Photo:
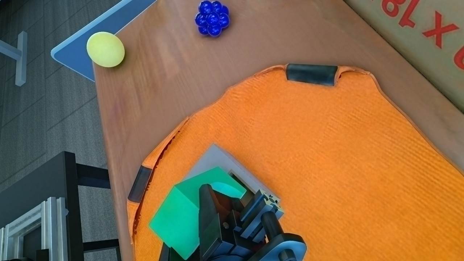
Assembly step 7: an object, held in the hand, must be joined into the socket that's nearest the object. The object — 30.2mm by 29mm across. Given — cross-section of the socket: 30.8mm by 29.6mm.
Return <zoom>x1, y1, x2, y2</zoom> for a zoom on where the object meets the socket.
<zoom>150, 130, 280, 260</zoom>
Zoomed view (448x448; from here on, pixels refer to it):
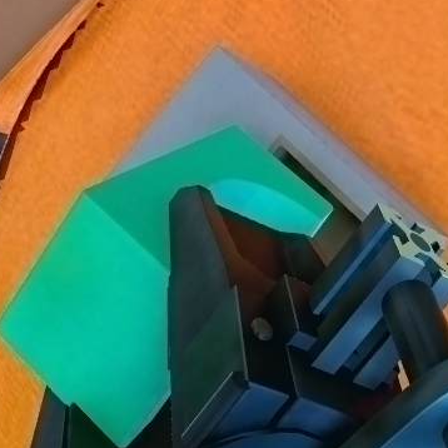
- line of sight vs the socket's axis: 22°
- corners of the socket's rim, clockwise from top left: x=280, y=144, x=370, y=229, x=281, y=336, x=198, y=243
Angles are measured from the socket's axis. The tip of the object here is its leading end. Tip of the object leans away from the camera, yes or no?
Yes
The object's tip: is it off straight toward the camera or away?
Away, by 4°.
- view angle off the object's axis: 28°
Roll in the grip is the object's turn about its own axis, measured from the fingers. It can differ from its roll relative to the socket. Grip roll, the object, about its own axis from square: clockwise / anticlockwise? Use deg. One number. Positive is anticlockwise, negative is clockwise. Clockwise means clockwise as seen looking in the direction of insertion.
+1
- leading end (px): x=247, y=215
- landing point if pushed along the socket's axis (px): x=264, y=218
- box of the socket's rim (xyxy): [198, 144, 370, 336]
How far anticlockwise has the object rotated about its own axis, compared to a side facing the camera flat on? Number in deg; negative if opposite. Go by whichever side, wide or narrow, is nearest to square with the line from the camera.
+17
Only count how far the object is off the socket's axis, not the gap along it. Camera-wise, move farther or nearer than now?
Nearer
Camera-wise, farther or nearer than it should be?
Farther
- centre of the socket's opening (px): x=281, y=236
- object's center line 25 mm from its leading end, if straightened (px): x=195, y=204
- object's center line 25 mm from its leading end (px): x=198, y=251
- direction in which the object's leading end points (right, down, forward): [0.34, -0.03, 0.94]
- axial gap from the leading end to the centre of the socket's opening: 10.0 mm
